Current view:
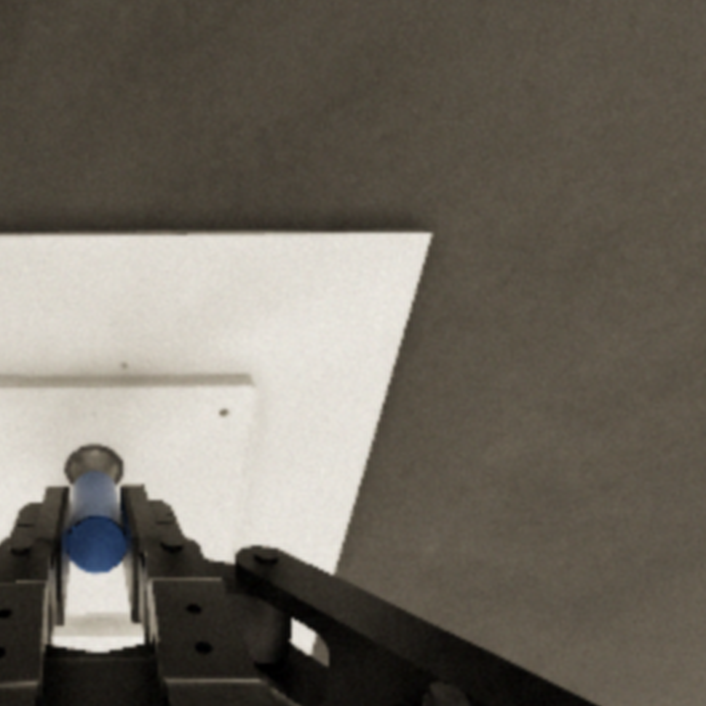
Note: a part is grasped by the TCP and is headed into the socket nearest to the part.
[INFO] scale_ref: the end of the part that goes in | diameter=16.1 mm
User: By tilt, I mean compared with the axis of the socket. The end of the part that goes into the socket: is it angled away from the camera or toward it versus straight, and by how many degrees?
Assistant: Away from the camera, 23°
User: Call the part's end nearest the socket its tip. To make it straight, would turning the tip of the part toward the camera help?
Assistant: Yes
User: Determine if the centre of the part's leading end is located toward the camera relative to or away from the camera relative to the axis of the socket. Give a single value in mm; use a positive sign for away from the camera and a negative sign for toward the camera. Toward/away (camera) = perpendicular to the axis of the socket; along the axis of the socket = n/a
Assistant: 5.7
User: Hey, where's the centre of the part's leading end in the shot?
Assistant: (94, 491)
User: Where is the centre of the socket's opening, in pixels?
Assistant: (94, 469)
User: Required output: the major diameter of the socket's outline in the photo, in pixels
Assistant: 46 px
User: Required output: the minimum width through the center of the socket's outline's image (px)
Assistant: 37 px
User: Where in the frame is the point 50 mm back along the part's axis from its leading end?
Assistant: (95, 545)
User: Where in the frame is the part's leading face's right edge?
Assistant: (116, 491)
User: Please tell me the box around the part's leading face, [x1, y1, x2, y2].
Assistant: [72, 469, 116, 513]
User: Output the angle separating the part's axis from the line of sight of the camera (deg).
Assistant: 16 deg
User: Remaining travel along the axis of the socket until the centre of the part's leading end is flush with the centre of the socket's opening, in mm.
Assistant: 5.5 mm
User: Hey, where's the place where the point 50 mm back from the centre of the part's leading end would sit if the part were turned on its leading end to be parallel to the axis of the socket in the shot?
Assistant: (93, 608)
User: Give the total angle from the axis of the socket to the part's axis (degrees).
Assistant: 23 deg
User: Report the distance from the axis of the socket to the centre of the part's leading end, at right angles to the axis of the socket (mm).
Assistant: 5.7 mm
